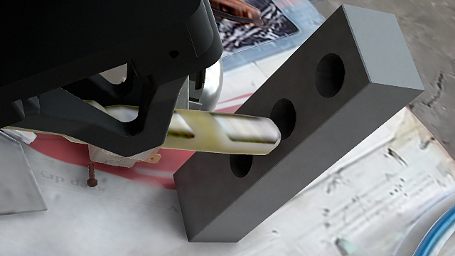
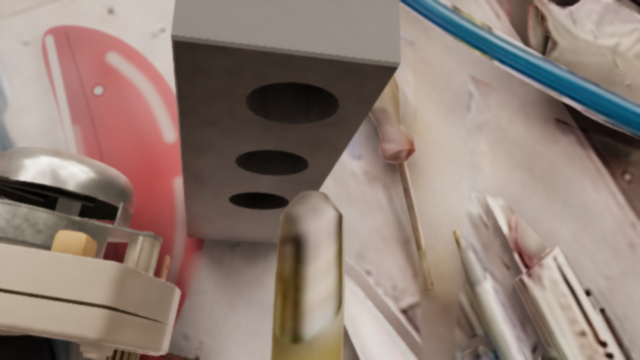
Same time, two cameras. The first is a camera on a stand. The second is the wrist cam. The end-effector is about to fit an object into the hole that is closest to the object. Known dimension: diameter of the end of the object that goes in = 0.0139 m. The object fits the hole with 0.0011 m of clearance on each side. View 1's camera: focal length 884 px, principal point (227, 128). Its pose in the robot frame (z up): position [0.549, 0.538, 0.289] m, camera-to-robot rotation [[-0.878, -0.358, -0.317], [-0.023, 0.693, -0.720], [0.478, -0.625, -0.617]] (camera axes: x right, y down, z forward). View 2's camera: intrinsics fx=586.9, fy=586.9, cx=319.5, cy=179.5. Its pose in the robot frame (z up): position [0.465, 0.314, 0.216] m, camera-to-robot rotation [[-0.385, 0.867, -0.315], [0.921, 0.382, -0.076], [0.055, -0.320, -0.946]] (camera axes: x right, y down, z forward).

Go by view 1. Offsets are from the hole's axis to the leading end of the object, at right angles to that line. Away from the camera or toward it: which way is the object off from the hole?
toward
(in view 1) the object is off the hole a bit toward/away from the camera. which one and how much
toward, 6.1 mm
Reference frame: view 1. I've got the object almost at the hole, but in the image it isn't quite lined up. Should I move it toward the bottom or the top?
top
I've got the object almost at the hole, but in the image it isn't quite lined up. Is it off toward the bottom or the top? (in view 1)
bottom
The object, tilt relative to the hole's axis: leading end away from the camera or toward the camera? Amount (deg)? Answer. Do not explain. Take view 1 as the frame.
1° toward
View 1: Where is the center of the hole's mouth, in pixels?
(282, 119)
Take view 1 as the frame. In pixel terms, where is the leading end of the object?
(276, 137)
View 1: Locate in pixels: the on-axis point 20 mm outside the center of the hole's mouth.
(239, 114)
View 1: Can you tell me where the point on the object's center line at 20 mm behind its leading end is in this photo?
(231, 133)
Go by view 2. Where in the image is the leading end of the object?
(313, 194)
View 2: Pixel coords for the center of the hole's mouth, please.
(272, 163)
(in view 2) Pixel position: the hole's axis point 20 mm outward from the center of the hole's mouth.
(267, 253)
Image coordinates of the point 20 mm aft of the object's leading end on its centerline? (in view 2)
(309, 287)
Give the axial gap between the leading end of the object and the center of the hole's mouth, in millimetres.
6.7
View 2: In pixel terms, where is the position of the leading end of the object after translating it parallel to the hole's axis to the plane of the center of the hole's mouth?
(314, 165)
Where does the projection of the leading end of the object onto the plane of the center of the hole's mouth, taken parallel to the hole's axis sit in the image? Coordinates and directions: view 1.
(290, 138)
